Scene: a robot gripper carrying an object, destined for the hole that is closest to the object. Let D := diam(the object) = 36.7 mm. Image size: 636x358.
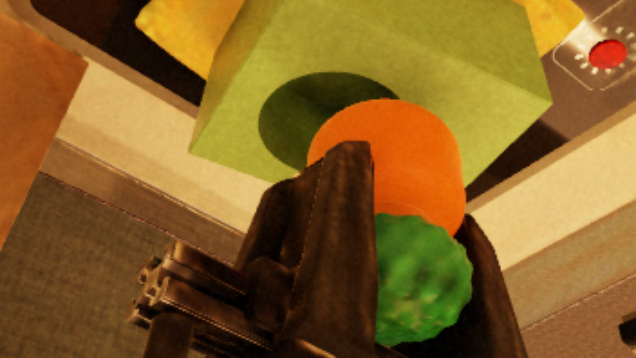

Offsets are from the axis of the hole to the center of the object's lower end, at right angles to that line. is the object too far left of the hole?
no

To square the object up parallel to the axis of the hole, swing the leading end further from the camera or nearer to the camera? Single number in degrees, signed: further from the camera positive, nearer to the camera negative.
-1

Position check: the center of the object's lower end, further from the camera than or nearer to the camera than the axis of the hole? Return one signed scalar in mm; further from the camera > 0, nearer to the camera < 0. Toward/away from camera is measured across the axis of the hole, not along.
-5.9

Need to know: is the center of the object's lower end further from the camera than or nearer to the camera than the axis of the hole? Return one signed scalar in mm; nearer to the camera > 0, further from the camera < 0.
5.9
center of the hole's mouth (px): (334, 129)
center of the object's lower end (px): (383, 146)
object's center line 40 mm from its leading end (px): (387, 291)
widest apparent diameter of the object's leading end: 136 px
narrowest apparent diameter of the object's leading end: 95 px
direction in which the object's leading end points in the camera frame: [0.00, -0.63, 0.78]
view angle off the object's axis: 47 degrees
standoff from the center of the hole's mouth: 11.1 mm
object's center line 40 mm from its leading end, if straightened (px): (386, 293)
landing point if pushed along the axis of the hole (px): (383, 114)
